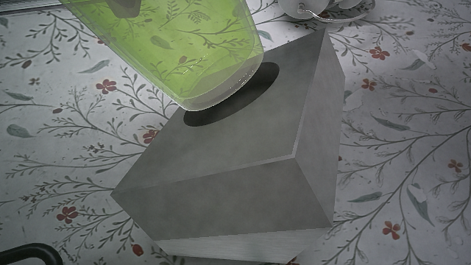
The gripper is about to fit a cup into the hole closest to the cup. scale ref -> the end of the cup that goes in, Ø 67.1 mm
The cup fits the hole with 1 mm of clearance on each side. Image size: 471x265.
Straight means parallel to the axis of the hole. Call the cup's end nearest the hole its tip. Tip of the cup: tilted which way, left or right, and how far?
5.4° to the right
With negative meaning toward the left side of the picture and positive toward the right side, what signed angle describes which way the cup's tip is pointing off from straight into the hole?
+5.4°
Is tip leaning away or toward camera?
away
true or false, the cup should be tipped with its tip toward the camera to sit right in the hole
true
